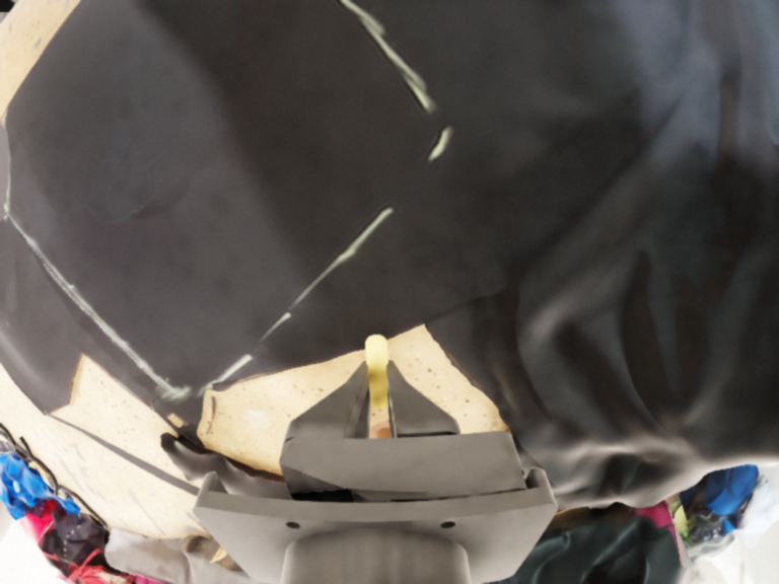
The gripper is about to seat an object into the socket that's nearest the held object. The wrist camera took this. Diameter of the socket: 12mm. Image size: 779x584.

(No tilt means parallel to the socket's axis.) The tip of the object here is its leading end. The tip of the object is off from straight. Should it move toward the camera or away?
away

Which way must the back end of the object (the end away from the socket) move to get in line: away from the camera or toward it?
Toward it

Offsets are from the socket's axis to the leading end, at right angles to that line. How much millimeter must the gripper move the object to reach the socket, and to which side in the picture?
2.4 mm to the right

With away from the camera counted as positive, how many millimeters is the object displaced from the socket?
1.5 mm

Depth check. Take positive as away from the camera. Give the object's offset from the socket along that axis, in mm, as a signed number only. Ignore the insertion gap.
+1.5

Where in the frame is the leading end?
(380, 406)

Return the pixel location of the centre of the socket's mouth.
(386, 435)

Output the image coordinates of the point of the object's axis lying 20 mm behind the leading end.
(377, 372)

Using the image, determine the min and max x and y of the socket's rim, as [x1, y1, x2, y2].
[375, 427, 397, 443]

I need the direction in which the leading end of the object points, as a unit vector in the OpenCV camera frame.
[0.04, 0.96, 0.27]

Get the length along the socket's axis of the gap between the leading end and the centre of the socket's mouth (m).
0.0212

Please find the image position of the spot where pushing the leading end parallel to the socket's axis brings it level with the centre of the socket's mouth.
(382, 433)

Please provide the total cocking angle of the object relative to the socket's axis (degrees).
9

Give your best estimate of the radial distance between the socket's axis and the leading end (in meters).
0.0028
